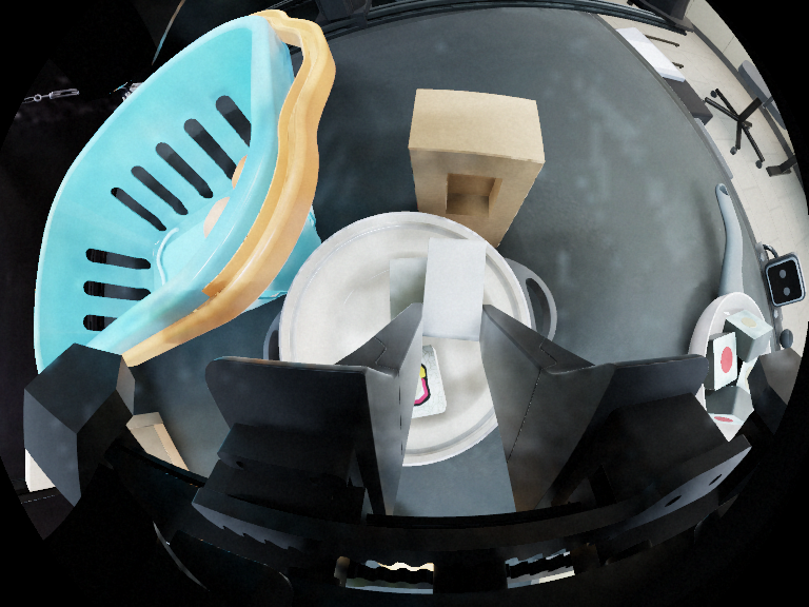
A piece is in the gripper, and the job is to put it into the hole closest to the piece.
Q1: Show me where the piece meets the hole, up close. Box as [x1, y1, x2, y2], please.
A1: [340, 110, 590, 360]
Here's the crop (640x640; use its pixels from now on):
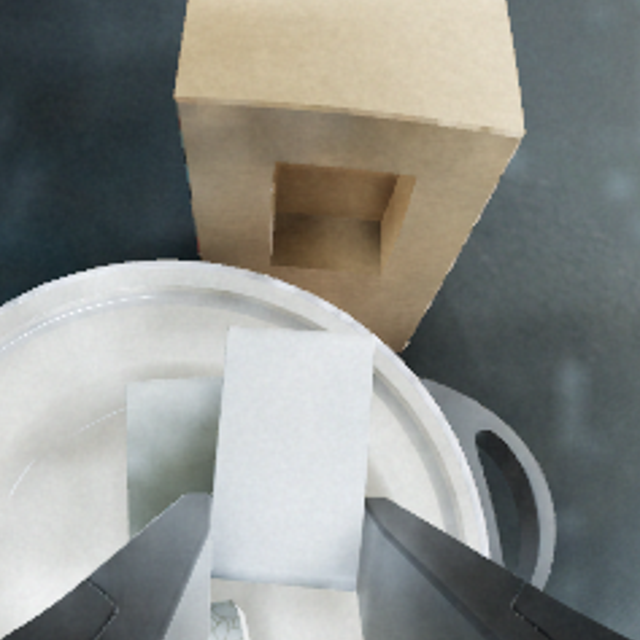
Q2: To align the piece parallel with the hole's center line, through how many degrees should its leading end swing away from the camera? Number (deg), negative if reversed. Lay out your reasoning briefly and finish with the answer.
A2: If it were straight, the piece would be seen about 71° from end-on
It's seen about 77° from end-on
Its back end leans 77 - 71 = 6° further from the camera, so its leading end points nearer to the camera
Final answer: +6
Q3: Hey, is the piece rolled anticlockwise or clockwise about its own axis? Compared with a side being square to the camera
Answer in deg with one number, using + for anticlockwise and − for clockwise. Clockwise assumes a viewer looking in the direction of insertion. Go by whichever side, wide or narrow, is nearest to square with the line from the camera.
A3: +3
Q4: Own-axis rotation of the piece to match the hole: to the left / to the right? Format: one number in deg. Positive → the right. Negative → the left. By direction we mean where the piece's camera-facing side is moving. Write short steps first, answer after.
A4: Across its leading end, its midline runs from [242, 352] to [369, 360]
Matched to the hole, that would run from [242, 350] to [368, 361]
So it's rolled about 6° to the left
Final answer: +6
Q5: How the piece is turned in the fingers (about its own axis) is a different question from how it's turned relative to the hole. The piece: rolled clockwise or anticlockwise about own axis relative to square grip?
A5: Anticlockwise
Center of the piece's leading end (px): [305, 355]
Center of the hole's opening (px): [335, 225]
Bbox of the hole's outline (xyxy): [268, 161, 420, 276]
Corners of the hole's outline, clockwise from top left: [271, 161], [420, 176], [383, 276], [268, 264]
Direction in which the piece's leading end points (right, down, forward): [0.09, -1.00, 0.03]
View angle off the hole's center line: 61 degrees
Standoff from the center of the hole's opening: 25.0 mm
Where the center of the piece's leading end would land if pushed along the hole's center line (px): [313, 223]
